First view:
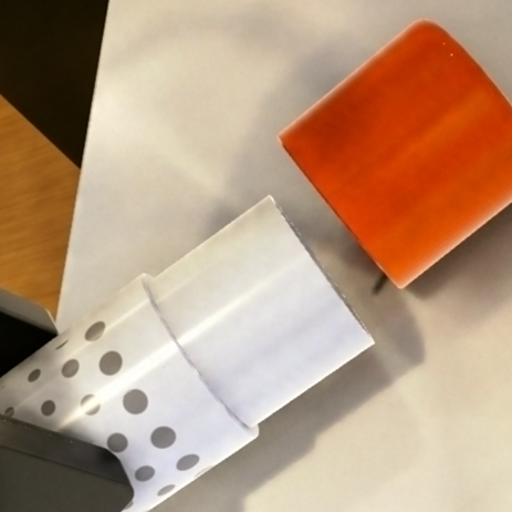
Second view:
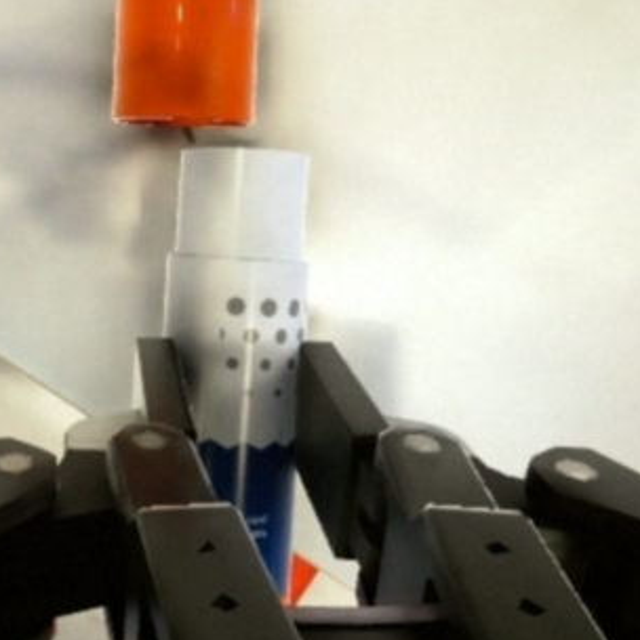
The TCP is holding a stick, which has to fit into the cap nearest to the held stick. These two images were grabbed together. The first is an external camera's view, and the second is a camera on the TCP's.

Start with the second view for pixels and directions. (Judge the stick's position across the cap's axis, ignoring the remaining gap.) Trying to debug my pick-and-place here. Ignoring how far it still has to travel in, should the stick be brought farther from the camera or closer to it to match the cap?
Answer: Farther
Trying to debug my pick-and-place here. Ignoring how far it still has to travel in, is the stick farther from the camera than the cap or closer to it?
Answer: Closer
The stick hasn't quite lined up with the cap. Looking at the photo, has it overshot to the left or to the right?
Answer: It has overshot to the right.
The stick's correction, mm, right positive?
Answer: -12 mm
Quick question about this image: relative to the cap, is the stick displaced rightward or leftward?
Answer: It's displaced rightward.
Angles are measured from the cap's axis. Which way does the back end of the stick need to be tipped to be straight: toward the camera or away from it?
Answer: The back end needs to be tipped away from the camera.
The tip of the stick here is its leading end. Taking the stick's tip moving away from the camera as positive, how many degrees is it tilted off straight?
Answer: 4°
